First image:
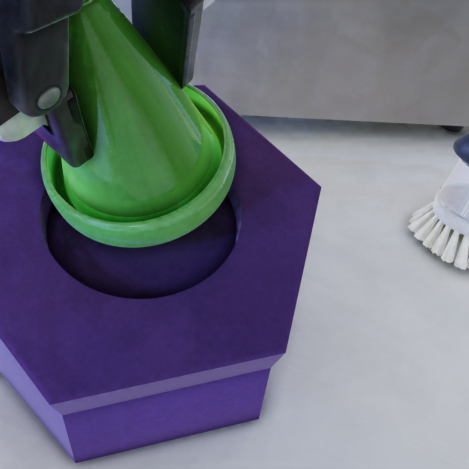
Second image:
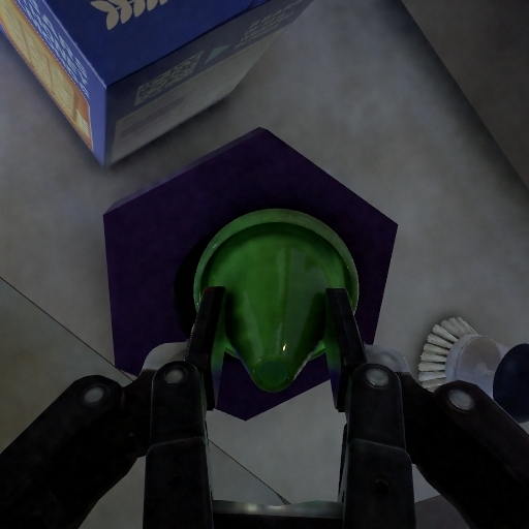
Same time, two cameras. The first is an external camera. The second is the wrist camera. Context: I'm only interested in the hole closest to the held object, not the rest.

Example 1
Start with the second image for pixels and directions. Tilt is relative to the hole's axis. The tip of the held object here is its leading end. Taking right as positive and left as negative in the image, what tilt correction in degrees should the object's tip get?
-9°
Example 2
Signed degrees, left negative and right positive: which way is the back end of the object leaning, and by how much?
-9°
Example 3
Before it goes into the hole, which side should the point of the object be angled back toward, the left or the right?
It should be angled back toward the left.
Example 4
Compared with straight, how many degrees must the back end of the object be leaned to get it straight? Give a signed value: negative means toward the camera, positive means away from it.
+8°
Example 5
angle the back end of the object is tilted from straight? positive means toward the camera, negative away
+8°
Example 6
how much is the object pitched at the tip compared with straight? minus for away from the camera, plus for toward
-8°
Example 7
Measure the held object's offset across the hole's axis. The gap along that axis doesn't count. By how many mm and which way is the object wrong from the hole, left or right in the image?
10.9 mm right
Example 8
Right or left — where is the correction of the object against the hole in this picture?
Left
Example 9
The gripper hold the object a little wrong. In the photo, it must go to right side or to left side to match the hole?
Left side
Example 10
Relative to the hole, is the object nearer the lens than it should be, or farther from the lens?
Nearer
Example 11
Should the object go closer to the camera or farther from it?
Farther
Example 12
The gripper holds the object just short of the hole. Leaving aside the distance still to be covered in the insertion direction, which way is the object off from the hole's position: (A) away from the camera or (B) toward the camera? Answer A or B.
B
